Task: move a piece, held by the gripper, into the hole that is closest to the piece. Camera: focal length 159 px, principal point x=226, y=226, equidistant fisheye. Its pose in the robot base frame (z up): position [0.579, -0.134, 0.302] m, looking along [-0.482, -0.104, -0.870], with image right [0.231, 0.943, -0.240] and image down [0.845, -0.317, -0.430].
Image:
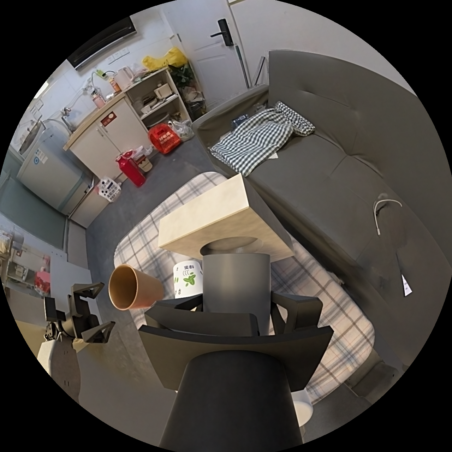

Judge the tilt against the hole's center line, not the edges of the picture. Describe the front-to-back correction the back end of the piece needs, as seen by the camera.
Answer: Leaning toward the camera
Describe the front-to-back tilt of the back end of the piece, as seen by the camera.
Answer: Leaning away from the camera
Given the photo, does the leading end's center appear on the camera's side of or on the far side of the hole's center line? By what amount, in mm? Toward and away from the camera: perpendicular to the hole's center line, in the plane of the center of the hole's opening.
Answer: Hard to tell from this view: somewhere between 20.0 mm to the camera's side and 5.0 mm to the camera's side. I'd look again from closer, or from another side.
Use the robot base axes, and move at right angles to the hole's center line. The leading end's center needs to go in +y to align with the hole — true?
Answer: no
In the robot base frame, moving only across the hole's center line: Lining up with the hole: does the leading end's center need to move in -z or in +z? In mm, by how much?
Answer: Unclear from this view: probably between 11.0 mm -z and 3.0 mm +z. I'd look again from closer, or from another side.
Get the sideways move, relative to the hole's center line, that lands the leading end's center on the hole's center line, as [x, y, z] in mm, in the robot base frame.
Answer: [-0.6, -5.0, -7.2]
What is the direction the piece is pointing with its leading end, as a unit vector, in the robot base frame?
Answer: [-0.95, 0.27, 0.17]
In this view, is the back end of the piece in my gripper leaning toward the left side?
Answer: Yes
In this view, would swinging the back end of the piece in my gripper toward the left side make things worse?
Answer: Yes
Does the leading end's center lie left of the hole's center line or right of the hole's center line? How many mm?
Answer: right, 3.9 mm
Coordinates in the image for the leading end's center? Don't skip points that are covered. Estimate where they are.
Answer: x=236, y=256
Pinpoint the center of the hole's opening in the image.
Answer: x=231, y=249
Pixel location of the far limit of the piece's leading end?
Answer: x=237, y=259
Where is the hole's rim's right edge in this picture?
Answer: x=263, y=245
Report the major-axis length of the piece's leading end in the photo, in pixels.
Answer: 68 px
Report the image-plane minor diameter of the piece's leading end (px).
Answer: 7 px
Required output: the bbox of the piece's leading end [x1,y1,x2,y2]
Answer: [202, 252, 270, 259]
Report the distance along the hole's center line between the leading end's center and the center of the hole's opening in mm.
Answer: 11.5 mm
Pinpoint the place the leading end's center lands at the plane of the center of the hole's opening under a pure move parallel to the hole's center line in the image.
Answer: x=234, y=247
